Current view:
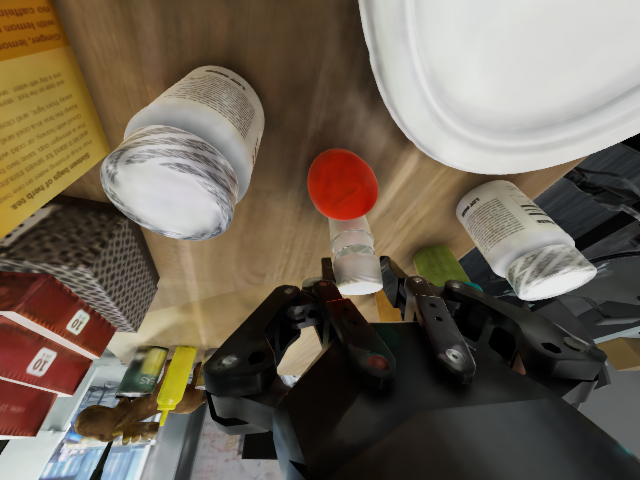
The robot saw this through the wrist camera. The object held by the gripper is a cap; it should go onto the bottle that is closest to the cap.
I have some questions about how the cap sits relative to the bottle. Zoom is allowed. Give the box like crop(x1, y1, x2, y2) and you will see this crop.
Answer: crop(310, 220, 410, 320)
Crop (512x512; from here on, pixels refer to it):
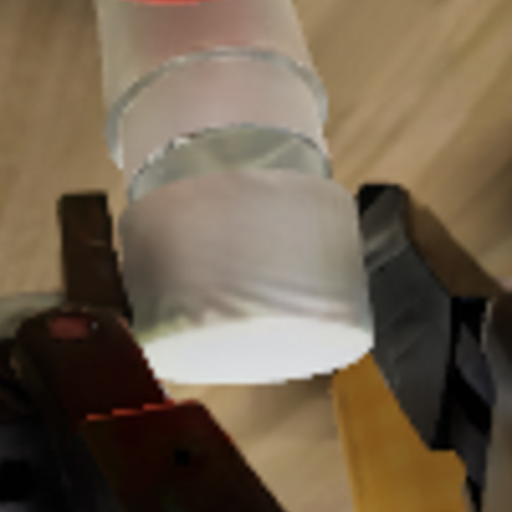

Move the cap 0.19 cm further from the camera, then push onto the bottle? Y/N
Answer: No. Swing the cap's rear end 4° to the right and 14° nearer to the camera, pivoting on its leading end. Then make that move, and push it straight on.
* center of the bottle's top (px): [229, 191]
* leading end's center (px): [234, 216]
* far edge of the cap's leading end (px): [243, 255]
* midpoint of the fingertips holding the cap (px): [222, 241]
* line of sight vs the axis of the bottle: 54°
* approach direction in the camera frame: [-0.05, -0.74, 0.67]
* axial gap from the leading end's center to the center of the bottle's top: 0.58 cm
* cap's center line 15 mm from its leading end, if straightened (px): [252, 309]
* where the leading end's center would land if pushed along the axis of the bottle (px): [228, 183]
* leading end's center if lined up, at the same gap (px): [235, 224]
